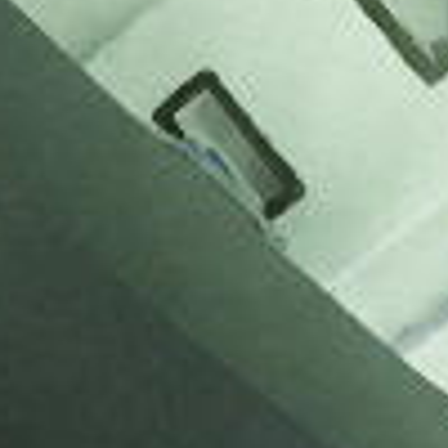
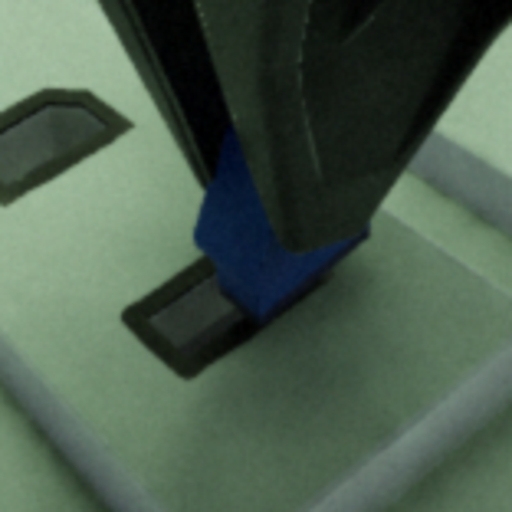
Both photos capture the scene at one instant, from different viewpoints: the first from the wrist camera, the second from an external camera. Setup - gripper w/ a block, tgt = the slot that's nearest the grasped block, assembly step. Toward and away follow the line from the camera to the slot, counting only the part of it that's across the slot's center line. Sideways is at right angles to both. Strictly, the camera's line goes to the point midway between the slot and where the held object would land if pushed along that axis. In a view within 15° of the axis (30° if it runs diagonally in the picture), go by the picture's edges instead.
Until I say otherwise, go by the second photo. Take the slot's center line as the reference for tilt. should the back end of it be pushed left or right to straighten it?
right
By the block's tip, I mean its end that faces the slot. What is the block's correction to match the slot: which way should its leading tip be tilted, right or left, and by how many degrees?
Left, 4 degrees
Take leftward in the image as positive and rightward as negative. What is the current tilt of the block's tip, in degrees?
-4°
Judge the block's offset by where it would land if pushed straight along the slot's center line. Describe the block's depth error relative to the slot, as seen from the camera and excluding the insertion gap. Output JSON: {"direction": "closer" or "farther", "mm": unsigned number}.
{"direction": "farther", "mm": 3.0}
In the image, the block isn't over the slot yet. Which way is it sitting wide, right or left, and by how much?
Right, 7.8 mm
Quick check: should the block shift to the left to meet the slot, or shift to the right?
It should shift to the left.
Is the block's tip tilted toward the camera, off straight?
No.
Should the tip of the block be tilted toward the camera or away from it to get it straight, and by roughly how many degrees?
Toward the camera, 5°
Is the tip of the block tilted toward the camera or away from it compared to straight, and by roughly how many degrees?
Away from the camera, 5°
